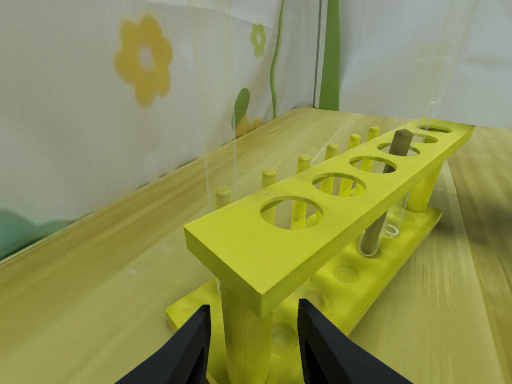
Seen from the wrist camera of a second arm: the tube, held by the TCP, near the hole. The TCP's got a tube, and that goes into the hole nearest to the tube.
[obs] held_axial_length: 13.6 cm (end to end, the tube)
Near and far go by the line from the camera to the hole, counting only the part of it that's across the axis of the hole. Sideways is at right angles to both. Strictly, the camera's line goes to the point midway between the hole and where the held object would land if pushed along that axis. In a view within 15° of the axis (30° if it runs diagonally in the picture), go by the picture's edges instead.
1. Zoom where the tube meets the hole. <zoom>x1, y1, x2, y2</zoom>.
<zoom>380, 10, 510, 140</zoom>
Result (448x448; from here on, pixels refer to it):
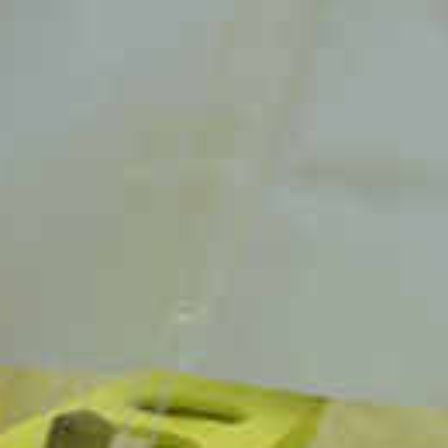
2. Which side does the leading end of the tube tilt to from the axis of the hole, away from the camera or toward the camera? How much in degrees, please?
6° toward
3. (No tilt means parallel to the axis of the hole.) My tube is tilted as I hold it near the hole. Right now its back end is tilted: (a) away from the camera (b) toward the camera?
a
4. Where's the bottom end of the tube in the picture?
(174,330)
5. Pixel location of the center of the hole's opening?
(184,408)
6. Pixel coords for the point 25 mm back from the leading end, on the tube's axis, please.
(217,197)
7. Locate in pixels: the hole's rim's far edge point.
(188,396)
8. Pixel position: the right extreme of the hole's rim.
(250,417)
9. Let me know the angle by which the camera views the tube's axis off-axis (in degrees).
87
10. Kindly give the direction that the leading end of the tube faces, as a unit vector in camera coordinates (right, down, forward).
[-0.07, 0.91, 0.41]
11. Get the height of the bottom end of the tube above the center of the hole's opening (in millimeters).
15.2
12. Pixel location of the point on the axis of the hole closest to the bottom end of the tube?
(210,334)
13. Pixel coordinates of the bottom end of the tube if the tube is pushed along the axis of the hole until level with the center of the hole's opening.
(150,404)
